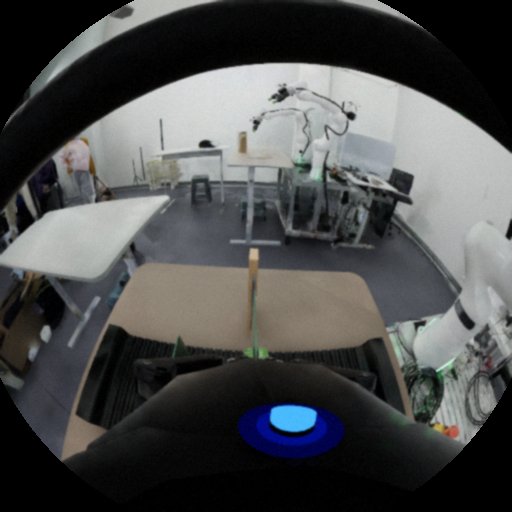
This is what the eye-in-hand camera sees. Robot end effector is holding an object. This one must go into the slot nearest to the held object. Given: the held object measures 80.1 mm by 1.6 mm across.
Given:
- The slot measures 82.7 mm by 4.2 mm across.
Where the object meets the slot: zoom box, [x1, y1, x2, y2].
[180, 230, 320, 370]
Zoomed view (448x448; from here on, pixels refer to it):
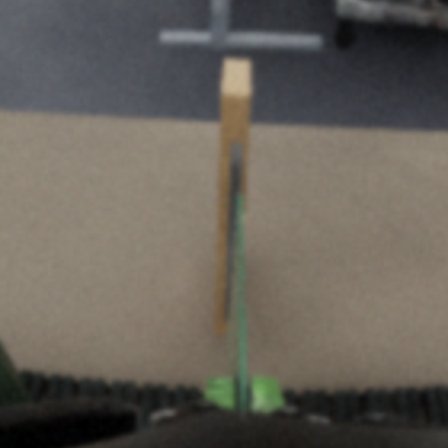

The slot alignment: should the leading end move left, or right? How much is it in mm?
0.7 mm left

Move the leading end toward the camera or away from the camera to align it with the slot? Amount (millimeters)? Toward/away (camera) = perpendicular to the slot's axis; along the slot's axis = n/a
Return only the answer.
2.0 mm toward

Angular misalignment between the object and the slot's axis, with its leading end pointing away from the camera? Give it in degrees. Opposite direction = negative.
+3.8

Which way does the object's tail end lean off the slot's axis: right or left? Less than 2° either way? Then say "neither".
neither

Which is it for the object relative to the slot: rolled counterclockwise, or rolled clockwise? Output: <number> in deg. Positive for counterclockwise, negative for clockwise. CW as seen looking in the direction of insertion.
-1.7
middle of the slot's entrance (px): (232, 241)
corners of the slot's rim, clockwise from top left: (231, 163), (241, 163), (234, 308), (225, 307)
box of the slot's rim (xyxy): [225, 163, 241, 308]
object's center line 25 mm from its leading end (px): (233, 311)
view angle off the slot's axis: 35.5°
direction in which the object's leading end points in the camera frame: [-0.01, -0.29, 0.96]

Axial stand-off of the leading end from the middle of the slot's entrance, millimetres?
Hard to tell from this far: roughly 7 to 37 mm. A closer look would settle it.
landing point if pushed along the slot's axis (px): (234, 245)
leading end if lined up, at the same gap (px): (232, 272)
